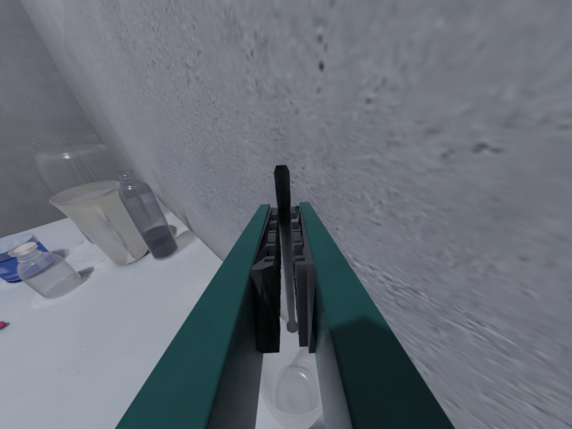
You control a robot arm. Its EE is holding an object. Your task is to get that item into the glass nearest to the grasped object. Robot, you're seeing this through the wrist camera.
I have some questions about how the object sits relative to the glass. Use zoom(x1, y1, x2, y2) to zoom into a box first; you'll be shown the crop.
zoom(200, 229, 400, 429)
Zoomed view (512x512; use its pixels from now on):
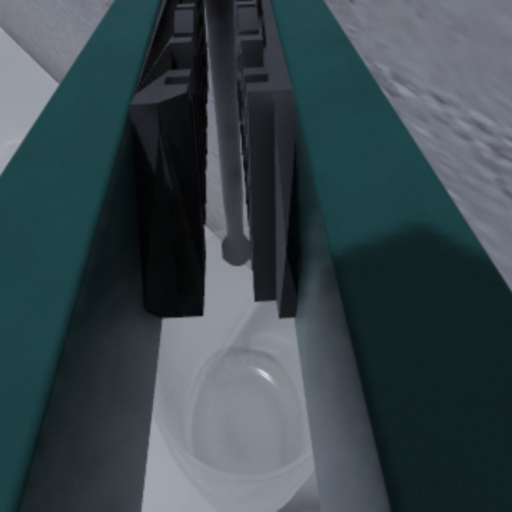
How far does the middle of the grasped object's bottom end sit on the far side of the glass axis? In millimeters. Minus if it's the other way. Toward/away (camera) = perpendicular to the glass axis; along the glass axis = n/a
5.5
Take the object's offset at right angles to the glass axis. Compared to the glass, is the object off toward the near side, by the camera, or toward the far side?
Toward the far side, 5.5 mm.
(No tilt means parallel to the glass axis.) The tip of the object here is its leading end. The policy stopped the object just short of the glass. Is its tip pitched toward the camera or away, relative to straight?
Its tip is pitched away from the camera.
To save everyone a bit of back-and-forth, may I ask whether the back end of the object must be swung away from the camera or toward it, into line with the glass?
Away
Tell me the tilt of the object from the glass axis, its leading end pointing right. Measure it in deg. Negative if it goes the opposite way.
0.2
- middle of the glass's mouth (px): (243, 331)
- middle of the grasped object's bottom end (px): (237, 264)
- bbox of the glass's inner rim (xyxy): [144, 231, 344, 473]
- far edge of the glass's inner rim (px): (238, 231)
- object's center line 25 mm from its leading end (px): (234, 222)
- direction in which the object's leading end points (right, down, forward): [0.05, 0.82, 0.57]
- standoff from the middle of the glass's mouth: 33.3 mm
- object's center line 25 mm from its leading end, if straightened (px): (234, 219)
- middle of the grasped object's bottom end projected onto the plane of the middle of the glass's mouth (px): (240, 312)
